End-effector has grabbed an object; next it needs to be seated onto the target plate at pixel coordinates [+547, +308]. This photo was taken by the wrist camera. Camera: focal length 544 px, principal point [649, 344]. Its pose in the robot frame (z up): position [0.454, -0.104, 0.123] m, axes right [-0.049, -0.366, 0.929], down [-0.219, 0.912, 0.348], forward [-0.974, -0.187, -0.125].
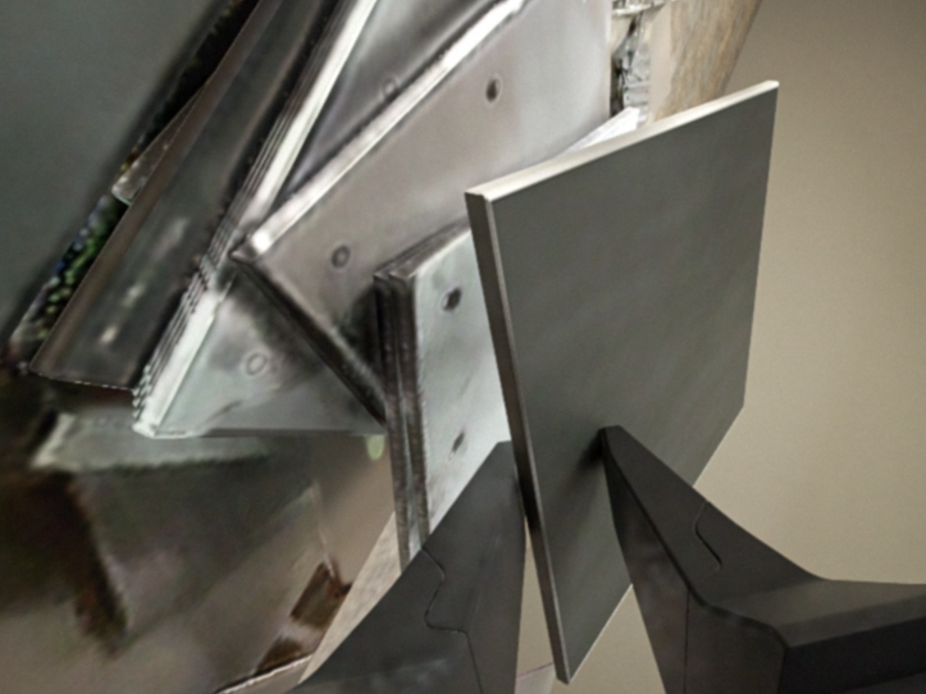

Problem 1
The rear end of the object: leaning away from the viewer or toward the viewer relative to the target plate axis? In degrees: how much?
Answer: 17° toward

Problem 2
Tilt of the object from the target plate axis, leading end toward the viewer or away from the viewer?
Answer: away

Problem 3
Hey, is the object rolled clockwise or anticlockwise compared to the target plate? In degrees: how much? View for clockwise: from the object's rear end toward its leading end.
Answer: 3° clockwise

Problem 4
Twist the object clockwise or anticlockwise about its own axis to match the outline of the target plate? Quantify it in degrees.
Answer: 3° anticlockwise

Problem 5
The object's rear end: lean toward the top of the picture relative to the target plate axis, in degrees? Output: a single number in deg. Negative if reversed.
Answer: 4

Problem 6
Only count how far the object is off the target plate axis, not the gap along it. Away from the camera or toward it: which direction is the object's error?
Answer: Toward the camera.

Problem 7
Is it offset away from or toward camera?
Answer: Toward

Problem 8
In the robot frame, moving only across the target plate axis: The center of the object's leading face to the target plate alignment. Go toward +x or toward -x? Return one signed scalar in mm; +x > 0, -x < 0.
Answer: -15.5

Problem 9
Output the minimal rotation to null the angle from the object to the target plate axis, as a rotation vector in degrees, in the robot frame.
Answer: [-1, -17, 0]

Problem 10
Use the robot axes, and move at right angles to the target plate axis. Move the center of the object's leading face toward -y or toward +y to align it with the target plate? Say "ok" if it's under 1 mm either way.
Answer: -y

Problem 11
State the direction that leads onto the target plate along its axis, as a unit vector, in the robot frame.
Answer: [0.00, 0.00, -1.00]
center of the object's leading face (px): [670, 354]
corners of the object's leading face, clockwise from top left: [460, 190], [766, 80], [734, 405], [555, 679]
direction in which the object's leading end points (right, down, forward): [-0.88, -0.25, 0.41]
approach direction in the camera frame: [-0.93, -0.35, 0.13]
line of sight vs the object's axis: 68°
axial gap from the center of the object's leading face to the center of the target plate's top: 42.6 mm
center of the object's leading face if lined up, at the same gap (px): [674, 356]
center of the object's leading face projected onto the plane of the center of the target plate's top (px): [531, 302]
